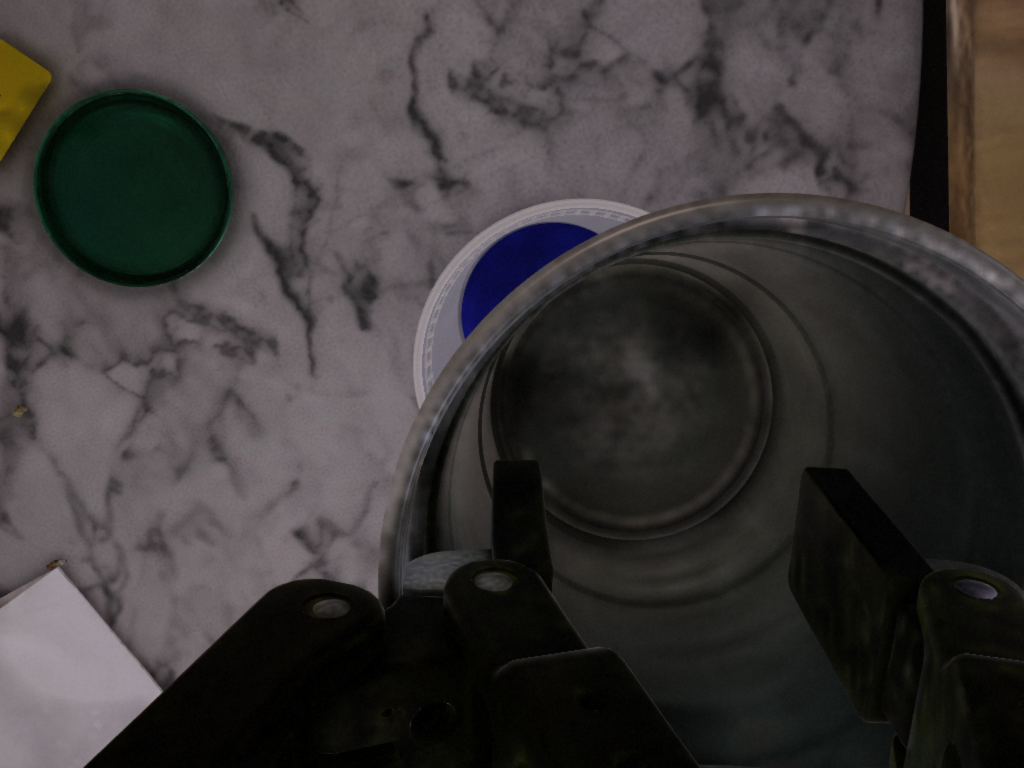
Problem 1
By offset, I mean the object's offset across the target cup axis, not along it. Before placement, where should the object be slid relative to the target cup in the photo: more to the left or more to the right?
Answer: It should be slid more to the right.

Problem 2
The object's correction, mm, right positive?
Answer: 0.7 mm

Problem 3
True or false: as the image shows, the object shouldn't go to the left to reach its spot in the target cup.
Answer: True

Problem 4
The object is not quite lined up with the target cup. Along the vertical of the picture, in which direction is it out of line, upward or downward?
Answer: Upward

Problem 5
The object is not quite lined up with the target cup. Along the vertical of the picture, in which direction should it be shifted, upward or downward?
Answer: Downward
